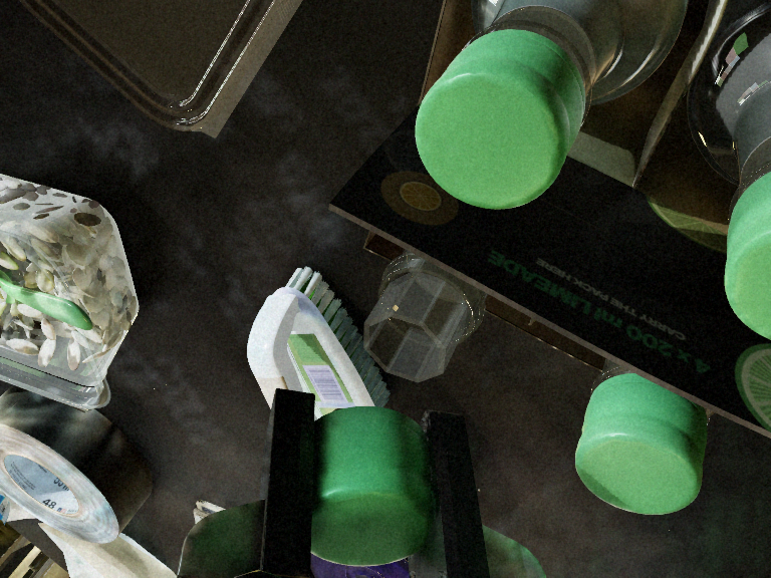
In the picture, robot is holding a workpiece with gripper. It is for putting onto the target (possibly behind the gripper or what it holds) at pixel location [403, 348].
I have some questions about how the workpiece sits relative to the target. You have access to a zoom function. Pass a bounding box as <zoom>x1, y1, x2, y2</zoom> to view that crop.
<zoom>220, 248, 550, 578</zoom>
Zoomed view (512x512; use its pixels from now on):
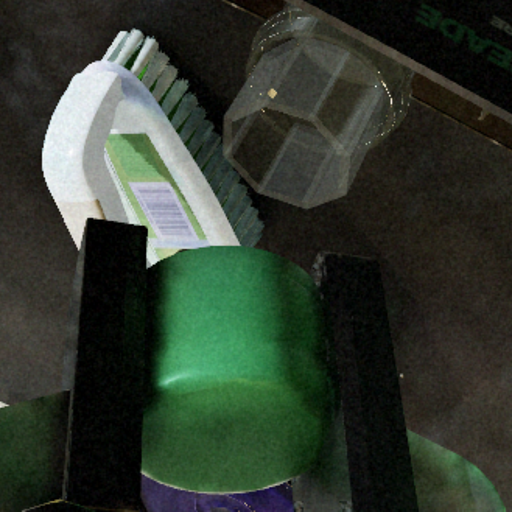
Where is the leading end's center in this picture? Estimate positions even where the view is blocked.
(223, 309)
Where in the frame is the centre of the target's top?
(284, 155)
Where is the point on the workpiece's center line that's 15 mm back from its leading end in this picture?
(225, 413)
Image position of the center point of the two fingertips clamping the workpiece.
(218, 282)
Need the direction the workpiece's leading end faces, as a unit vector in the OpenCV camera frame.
[-0.04, -0.65, 0.76]
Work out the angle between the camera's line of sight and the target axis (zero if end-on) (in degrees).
49 deg
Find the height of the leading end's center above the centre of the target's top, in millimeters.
25.7 mm
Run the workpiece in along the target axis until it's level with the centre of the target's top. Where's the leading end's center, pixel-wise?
(296, 173)
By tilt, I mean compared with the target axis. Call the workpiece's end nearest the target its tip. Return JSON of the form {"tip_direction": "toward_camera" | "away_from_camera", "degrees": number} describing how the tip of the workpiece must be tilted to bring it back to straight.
{"tip_direction": "toward_camera", "degrees": 8}
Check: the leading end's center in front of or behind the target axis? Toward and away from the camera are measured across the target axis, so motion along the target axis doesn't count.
Behind
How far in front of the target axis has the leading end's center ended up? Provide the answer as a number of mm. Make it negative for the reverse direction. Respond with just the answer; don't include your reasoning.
-2.2
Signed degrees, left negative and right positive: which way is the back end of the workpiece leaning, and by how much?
+23°
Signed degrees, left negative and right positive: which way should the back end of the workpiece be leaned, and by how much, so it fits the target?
-23°
